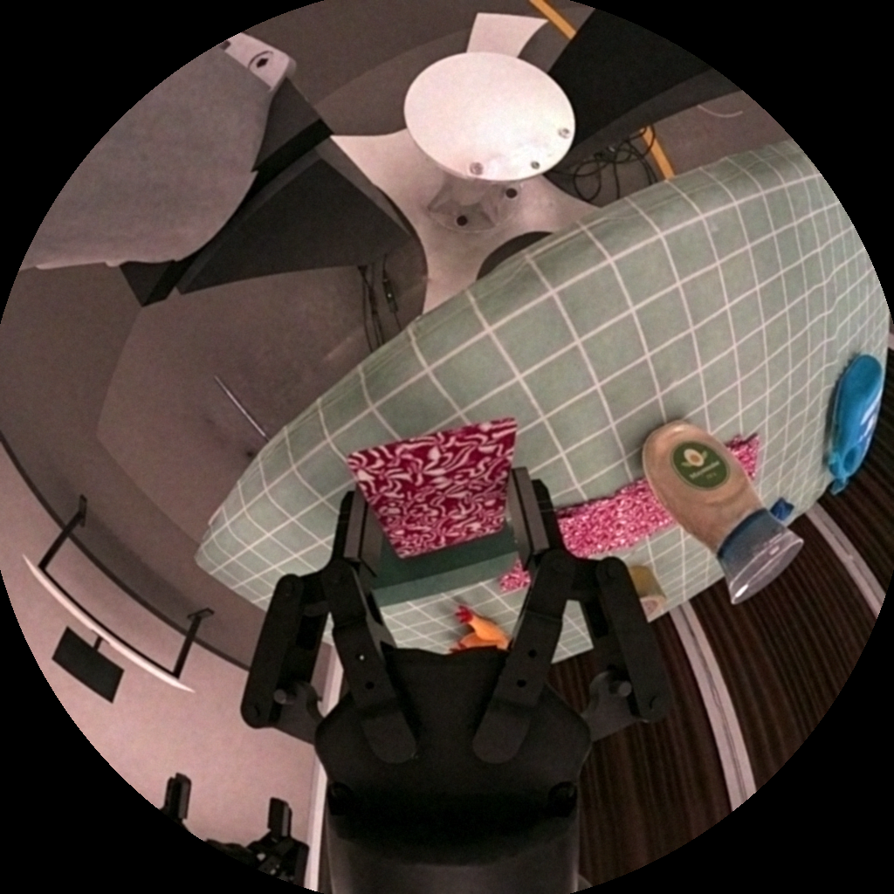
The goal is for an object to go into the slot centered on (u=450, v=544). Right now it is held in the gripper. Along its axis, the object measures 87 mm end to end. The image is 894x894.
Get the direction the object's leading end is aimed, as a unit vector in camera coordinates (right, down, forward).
[0.08, 0.64, 0.76]
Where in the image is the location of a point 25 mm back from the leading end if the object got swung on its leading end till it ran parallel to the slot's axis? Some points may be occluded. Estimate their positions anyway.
[448, 523]
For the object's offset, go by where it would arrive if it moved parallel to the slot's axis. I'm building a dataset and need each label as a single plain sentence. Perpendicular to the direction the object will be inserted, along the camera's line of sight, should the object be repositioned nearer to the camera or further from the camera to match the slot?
It should be repositioned further from the camera.
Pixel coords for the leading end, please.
[451, 544]
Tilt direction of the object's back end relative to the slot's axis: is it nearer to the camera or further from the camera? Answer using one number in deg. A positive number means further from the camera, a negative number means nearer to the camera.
-1
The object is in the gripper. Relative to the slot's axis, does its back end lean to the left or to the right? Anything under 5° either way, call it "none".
none
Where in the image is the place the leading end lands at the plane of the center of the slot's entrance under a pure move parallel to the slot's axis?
[454, 567]
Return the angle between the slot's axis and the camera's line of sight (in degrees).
25°
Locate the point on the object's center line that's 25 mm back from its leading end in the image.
[447, 524]
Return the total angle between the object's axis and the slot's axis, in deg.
2°
